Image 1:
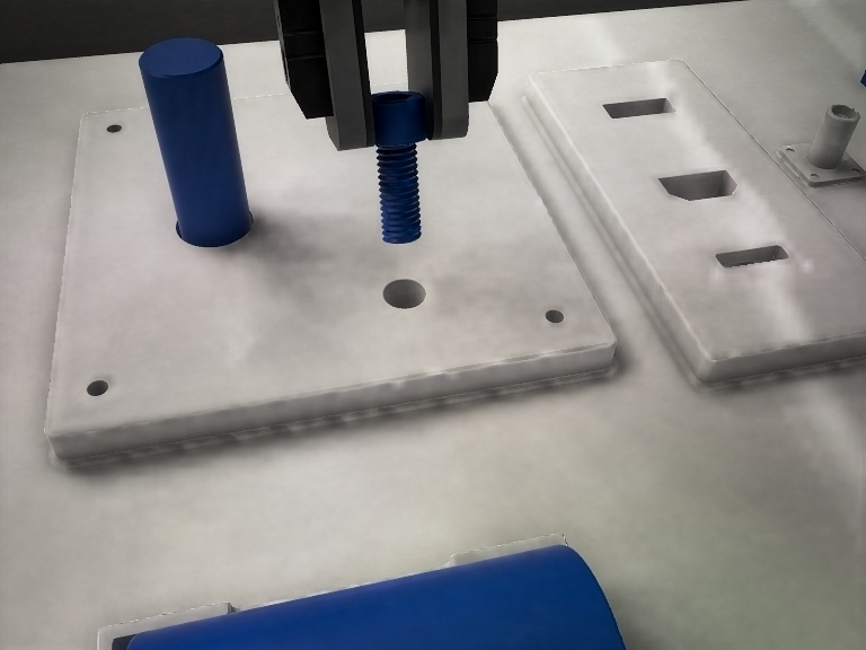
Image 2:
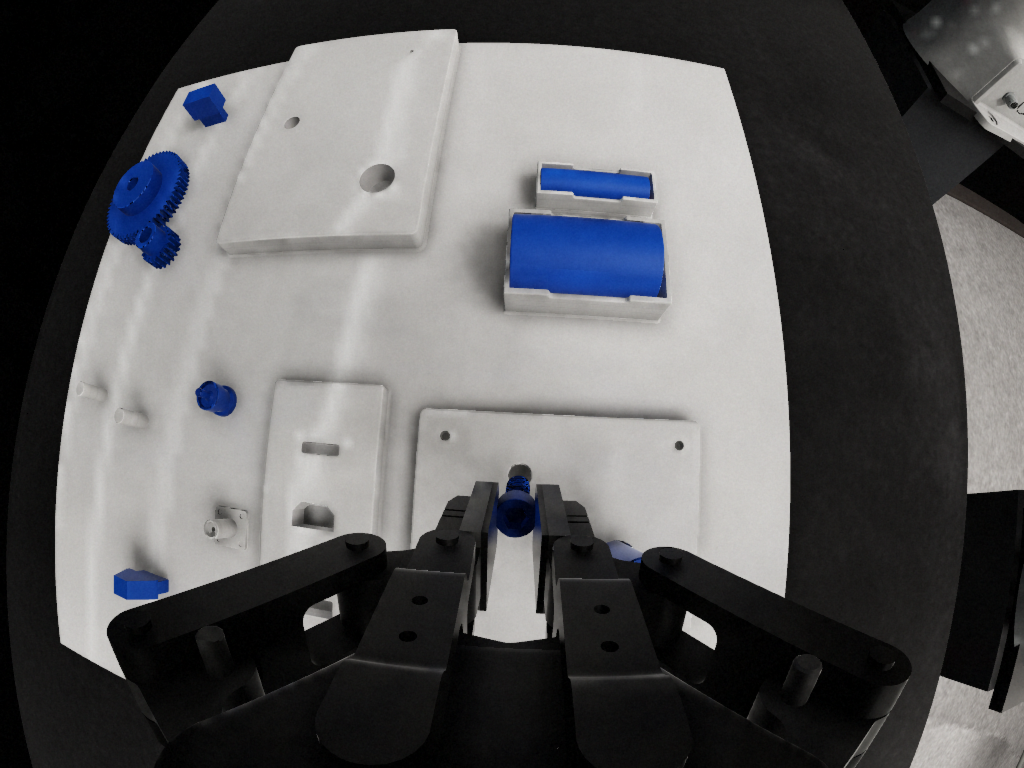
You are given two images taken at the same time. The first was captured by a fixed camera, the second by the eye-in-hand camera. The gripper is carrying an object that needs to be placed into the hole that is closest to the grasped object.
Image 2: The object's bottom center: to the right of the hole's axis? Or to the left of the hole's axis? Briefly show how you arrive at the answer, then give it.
Bottom at (518, 486), hole at (519, 474)
Gap along the axis ≈ 11.7 mm
Pushed straight in, it lands at (518, 486)
Its miss has a component of 1.6 px to the left
Scale that way ≈ 2.7 px/mm
Offset = 1.6 / 2.7 = 0.6 mm
Answer: Left
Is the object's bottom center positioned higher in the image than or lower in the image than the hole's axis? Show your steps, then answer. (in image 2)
Bottom at (518, 486), hole at (519, 474)
Gap along the axis ≈ 11.7 mm
Pushed straight in, it lands at (518, 486)
Its miss has a component of 11.4 px toward the bottom of the picture
Scale that way ≈ 2.68 px/mm
Offset = 11.4 / 2.68 = 4.3 mm
Answer: Lower
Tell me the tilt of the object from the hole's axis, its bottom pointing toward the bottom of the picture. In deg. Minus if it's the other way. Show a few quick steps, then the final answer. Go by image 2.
Bottom at (518, 486)
20 mm back along its center line: (516, 508)
If it were straight, that would be at (518, 486)
The difference has a component of 22.3 px toward the bottom of the picture
At about 3.25 px/mm, that's 22.3 / 3.25 = 6.9 mm
Its top leans asin(6.9 / 20) = 20° that way, so its bottom points toward the top of the picture
Answer: -20
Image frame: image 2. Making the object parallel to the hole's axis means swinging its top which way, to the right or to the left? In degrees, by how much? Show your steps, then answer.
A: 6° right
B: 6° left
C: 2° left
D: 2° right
Bottom at (518, 486)
20 mm back along its center line: (516, 508)
If it were straight, that would be at (518, 486)
The difference has a component of 2.0 px to the left
At about 3.28 px/mm, that's 2.0 / 3.28 = 0.6 mm
Its top leans asin(0.6 / 20) = 2° that way, so its bottom points to the right
Answer: D
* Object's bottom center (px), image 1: (402, 237)
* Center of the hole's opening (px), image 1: (404, 293)
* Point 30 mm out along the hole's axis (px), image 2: (520, 472)
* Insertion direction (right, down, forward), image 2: [0.01, 0.22, 0.98]
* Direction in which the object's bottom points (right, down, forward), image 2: [0.04, -0.13, 0.99]
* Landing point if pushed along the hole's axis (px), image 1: (402, 279)
